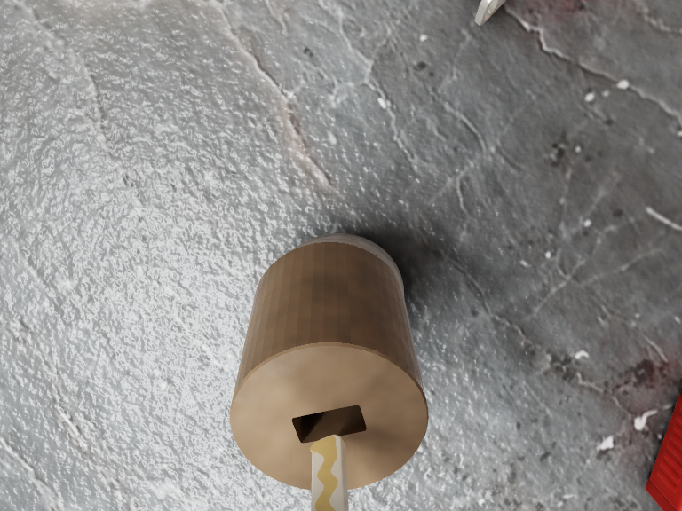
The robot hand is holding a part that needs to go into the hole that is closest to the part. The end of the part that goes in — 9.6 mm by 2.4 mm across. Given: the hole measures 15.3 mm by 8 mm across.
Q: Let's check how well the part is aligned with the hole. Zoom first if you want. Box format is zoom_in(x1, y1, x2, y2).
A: zoom_in(250, 361, 400, 511)
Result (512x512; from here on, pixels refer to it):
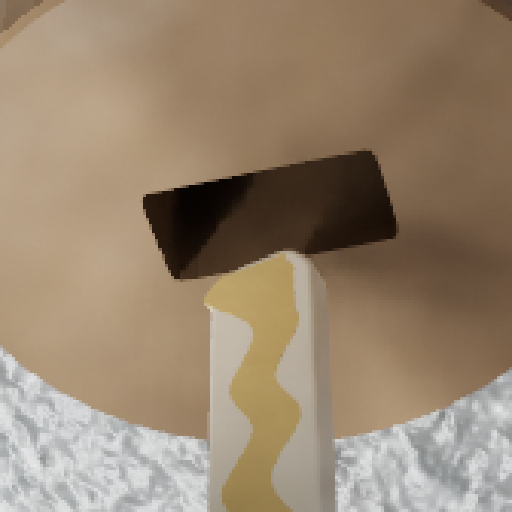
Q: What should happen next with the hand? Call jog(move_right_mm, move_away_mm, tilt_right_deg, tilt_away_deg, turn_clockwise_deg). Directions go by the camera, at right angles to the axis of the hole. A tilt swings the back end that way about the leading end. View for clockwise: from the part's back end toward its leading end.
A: jog(0.4, 0.0, -1, 0, 12)
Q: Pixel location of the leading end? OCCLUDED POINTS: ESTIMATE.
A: [265, 270]
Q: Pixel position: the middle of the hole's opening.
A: [271, 216]
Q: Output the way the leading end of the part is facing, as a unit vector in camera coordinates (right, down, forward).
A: [-0.03, -0.47, 0.88]
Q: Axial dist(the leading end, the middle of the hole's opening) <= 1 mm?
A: no
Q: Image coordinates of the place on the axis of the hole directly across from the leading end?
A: [271, 270]
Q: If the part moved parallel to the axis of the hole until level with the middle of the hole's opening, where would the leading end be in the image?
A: [265, 216]
